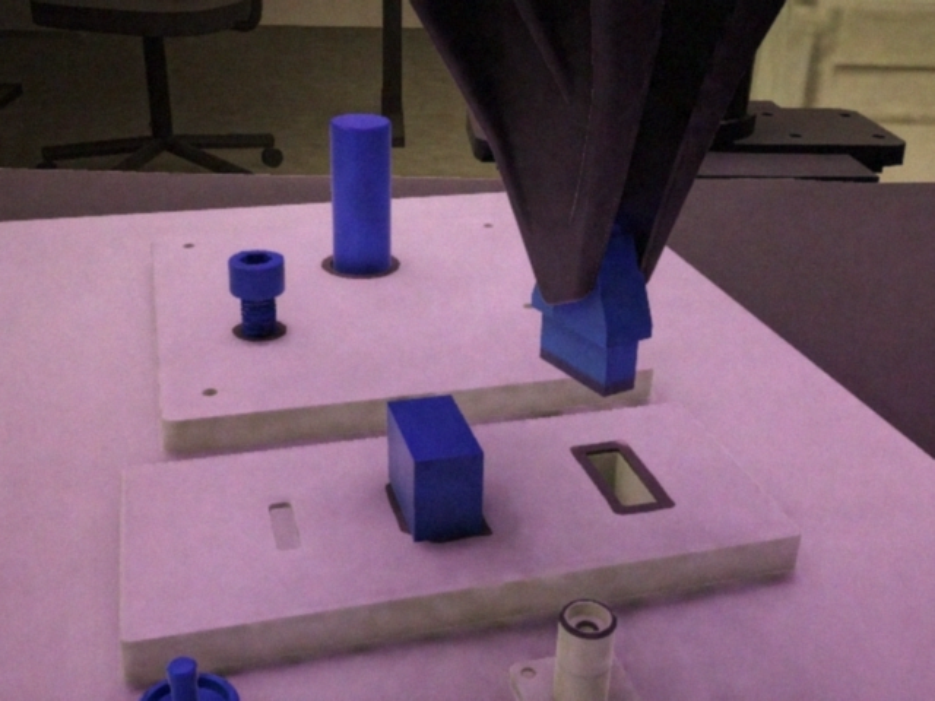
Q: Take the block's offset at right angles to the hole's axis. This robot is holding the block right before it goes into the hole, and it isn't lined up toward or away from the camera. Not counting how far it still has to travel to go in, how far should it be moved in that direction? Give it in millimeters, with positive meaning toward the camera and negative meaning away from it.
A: -10.2 mm
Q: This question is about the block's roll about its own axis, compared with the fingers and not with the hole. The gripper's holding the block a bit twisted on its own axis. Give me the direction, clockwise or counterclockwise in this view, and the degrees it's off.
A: Counterclockwise, 4°
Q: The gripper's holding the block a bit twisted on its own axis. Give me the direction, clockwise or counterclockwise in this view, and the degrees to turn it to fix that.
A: Clockwise, 4°
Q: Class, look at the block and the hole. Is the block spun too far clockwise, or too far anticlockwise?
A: anticlockwise
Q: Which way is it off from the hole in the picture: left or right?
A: Left
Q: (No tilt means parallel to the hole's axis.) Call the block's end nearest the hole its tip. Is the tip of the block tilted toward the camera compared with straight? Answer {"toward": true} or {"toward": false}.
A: {"toward": true}
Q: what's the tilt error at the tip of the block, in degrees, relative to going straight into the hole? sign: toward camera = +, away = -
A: +2°
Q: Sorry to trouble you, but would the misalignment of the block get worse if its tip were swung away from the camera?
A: No
